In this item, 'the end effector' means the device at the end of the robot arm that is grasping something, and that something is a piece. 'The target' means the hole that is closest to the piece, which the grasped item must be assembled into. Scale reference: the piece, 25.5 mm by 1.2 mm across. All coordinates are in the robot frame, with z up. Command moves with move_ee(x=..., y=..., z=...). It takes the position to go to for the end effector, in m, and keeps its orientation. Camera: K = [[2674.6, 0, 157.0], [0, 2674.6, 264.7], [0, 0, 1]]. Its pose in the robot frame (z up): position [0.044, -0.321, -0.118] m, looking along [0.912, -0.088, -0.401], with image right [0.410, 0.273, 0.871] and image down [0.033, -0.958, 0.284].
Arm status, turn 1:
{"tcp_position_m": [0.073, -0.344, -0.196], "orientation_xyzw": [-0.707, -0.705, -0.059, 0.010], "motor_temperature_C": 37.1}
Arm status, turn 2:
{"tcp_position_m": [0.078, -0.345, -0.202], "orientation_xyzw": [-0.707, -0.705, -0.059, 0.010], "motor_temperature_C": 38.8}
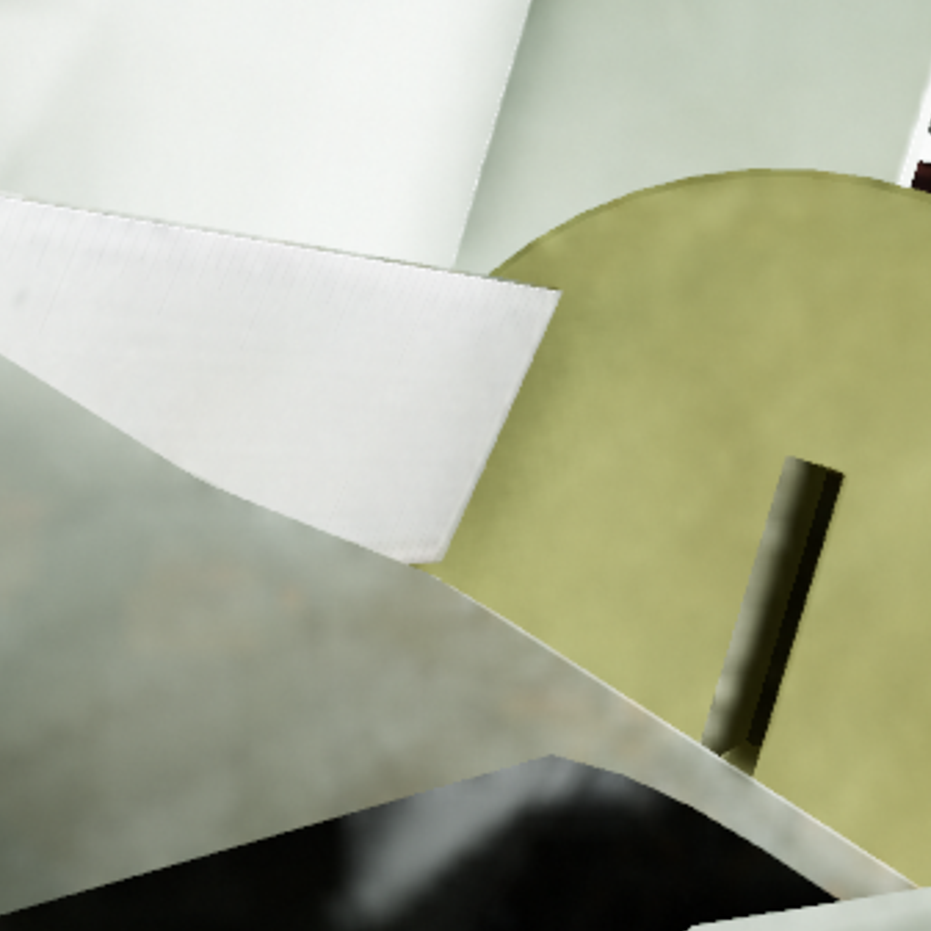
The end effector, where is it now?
[0.078, -0.345, -0.202]
